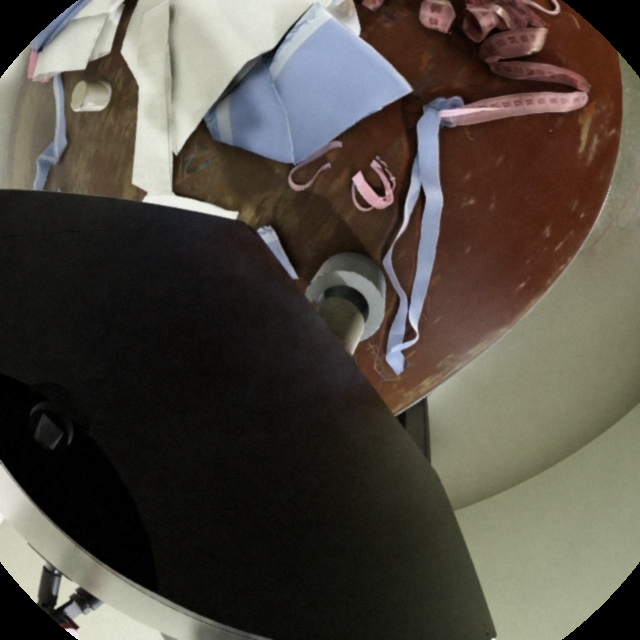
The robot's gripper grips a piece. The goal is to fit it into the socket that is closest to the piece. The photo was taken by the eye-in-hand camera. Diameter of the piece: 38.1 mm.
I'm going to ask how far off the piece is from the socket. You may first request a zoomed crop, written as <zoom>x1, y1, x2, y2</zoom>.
<zoom>300, 260, 400, 360</zoom>
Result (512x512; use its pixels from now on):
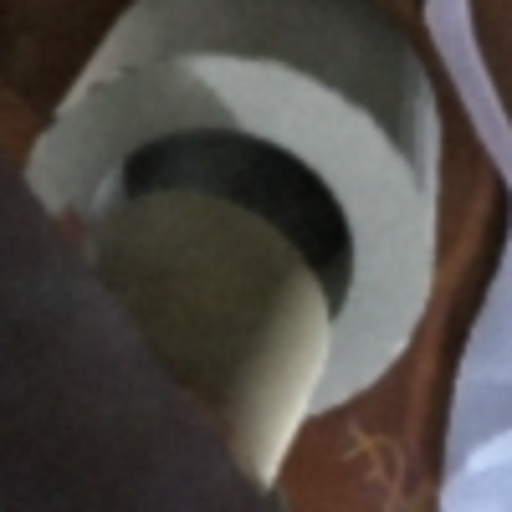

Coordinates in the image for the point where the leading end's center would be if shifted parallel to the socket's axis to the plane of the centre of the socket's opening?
[208, 280]

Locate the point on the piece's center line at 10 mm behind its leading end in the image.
[175, 346]

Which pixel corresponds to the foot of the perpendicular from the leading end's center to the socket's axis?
[209, 282]

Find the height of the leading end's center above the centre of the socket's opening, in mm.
8.6 mm

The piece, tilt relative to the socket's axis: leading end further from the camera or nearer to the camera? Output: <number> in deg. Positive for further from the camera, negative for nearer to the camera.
-2

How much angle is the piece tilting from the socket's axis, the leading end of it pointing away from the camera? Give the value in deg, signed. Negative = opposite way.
-2

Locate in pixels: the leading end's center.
[198, 310]

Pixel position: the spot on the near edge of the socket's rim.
[258, 135]

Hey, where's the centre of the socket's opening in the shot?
[219, 253]

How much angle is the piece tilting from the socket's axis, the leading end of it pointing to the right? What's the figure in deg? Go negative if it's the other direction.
8

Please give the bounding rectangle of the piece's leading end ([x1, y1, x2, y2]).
[72, 187, 331, 424]

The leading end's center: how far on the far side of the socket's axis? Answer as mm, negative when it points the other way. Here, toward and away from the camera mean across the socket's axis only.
4.9

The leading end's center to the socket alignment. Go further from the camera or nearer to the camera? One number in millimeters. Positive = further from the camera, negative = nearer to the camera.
-4.9
